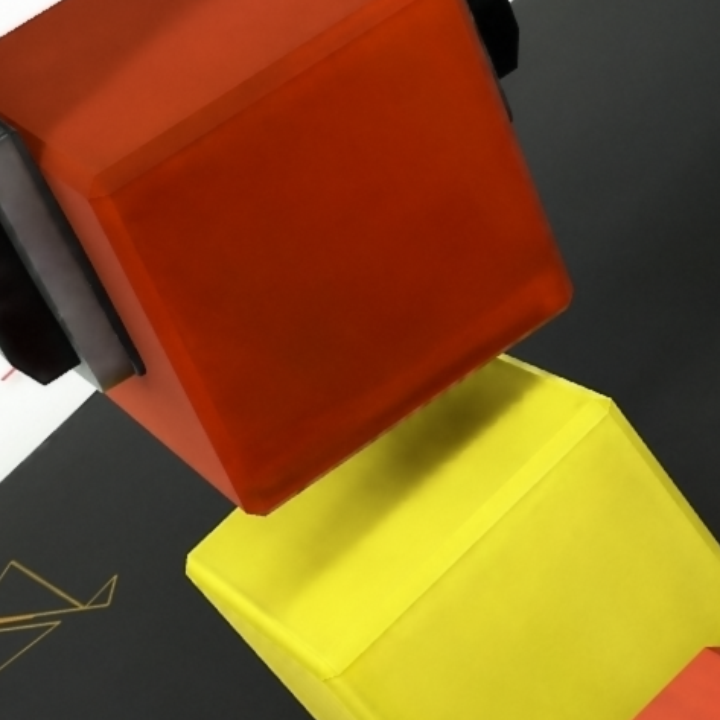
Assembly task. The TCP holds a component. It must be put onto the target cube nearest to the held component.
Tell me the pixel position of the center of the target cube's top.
(379, 480)
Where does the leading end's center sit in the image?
(327, 348)
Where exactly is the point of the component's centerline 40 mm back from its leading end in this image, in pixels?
(209, 89)
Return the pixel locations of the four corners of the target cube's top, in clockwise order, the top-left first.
(178, 558), (430, 318), (604, 393), (319, 671)
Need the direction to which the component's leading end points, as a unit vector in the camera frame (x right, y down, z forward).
[0.35, 0.76, 0.55]
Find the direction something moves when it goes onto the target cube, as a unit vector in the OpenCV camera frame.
[0.57, 0.70, 0.44]
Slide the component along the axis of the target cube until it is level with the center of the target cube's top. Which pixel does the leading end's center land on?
(396, 434)
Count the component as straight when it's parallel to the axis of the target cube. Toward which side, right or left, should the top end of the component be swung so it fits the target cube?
left
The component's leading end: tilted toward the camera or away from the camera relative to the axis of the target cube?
Away
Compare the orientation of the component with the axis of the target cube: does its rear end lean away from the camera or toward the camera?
Toward
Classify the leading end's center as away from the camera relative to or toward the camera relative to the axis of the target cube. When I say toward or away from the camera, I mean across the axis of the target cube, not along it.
Away
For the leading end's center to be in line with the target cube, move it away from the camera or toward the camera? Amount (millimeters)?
Toward, 7.1 mm
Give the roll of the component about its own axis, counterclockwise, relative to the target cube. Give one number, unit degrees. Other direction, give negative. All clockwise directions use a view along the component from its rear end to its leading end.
0
